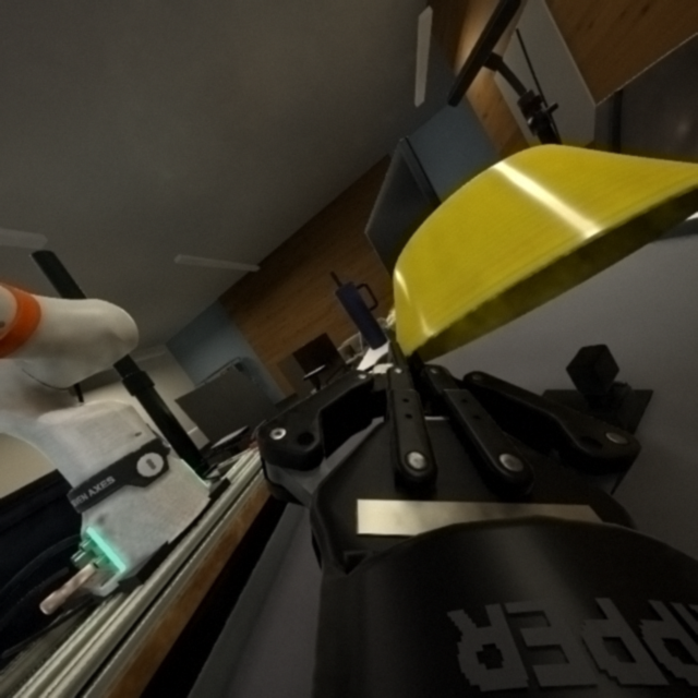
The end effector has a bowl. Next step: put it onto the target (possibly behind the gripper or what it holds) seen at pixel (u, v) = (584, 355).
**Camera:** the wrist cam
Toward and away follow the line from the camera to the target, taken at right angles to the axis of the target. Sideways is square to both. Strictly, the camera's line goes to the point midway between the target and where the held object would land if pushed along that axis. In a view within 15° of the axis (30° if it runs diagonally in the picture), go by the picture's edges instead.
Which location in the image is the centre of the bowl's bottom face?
(520, 307)

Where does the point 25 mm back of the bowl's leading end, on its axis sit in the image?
(498, 277)

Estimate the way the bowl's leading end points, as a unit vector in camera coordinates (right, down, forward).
[0.43, 0.87, -0.25]

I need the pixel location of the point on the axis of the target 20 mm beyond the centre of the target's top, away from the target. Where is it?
(571, 331)

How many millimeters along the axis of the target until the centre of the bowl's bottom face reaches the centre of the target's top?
55 mm

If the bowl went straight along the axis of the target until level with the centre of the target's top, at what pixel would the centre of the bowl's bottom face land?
(559, 376)

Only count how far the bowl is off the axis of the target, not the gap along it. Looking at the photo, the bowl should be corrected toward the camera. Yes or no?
No

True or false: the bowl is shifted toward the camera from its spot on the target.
True

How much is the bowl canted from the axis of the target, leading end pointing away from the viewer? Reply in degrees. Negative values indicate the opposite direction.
-20

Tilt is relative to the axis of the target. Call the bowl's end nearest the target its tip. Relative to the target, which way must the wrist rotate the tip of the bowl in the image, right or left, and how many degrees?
Left, 6 degrees

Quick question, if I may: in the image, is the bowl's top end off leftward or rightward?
It is off 6° leftward.
